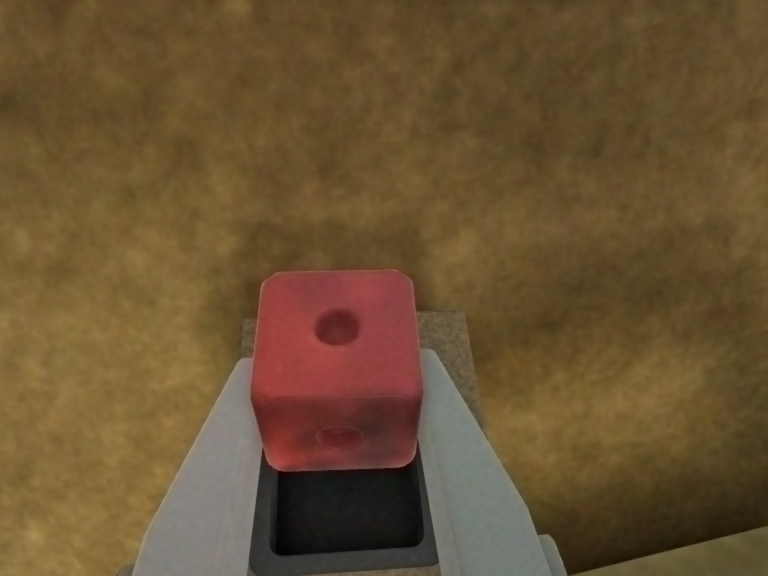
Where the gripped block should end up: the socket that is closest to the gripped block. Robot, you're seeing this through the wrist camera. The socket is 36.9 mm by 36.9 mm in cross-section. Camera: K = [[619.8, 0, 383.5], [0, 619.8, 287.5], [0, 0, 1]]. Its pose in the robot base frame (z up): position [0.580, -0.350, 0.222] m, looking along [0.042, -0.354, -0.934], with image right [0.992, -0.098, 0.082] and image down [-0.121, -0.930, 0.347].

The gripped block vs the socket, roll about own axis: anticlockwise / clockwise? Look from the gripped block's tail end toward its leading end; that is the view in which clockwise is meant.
clockwise
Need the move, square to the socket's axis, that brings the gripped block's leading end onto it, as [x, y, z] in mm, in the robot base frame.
[-0.2, -5.7, 8.7]
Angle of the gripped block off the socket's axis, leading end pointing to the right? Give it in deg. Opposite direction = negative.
1
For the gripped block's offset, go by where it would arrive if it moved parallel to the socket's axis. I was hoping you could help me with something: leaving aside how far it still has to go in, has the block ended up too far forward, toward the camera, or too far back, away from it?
back
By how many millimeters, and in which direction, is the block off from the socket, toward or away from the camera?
10 mm away from the camera
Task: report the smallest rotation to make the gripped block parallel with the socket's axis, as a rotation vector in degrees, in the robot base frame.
[5, 0, -1]
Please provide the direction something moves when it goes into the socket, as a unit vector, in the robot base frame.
[-0.08, -0.83, -0.55]
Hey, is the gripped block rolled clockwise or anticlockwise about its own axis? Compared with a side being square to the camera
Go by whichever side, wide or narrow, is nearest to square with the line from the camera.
clockwise
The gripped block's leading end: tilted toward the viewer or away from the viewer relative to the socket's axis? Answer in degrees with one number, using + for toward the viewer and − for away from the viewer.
5
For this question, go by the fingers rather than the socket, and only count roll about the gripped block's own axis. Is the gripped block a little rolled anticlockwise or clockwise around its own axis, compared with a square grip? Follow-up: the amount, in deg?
2° clockwise
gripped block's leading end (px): [341, 409]
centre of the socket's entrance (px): [345, 474]
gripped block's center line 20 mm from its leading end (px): [339, 362]
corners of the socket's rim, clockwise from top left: [273, 411], [410, 404], [425, 546], [268, 556]
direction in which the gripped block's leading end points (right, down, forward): [-0.02, 0.66, 0.75]
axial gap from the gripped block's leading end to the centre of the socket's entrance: 16 mm
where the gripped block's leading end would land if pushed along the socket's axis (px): [342, 435]
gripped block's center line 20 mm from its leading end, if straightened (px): [340, 368]
